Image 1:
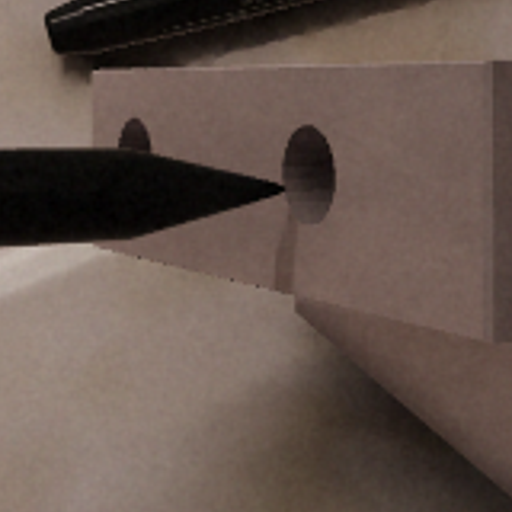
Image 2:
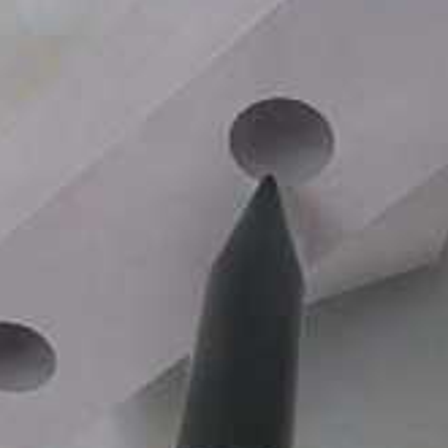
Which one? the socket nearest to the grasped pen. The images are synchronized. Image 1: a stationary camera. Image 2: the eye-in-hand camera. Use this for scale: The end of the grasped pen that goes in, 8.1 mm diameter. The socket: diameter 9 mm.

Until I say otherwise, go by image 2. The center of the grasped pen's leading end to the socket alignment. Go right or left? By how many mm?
right, 0.7 mm

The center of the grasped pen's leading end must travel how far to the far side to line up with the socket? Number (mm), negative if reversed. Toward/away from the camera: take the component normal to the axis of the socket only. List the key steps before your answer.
Image 2: leading end at (269, 174), socket at (281, 142)
Image 1: leading end at (285, 188), socket at (308, 175)
Let g be the gap along the axis, d the offset away from image 2's camera, and s the offset to the right in image 2
s ≈ -0.7 mm
In image 2 it looks 2.8 mm out along the axis: 0.56 g + 0.83 d = 2.8
In image 1 it looks 2.1 mm out along the axis: 0.85 g + 0.43 d - 0.31 s = 2.1
Solving: g = 0.8 mm, d = 2.9 mm
So: -2.9

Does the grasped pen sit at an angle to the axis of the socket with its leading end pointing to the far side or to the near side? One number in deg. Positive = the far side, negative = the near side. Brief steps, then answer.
If it were straight, the grasped pen would be seen about 35° from end-on
It's seen about 35° from end-on
Its tail end leans 35 - 35 = 0°
So: 0
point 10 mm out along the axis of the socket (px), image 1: (209, 179)
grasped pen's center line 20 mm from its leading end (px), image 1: (82, 195)
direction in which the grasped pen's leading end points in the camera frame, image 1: [0.89, -0.01, 0.46]
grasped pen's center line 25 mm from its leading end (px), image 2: (245, 364)
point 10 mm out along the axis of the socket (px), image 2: (274, 211)
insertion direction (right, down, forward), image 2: [0.12, -0.60, 0.79]
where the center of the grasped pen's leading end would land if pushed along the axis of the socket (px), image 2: (270, 169)
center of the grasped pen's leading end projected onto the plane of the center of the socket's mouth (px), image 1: (292, 188)

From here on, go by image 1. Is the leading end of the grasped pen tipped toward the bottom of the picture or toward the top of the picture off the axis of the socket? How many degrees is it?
down, 1°

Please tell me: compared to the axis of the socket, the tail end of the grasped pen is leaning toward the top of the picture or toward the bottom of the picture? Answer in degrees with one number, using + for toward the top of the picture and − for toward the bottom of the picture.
1
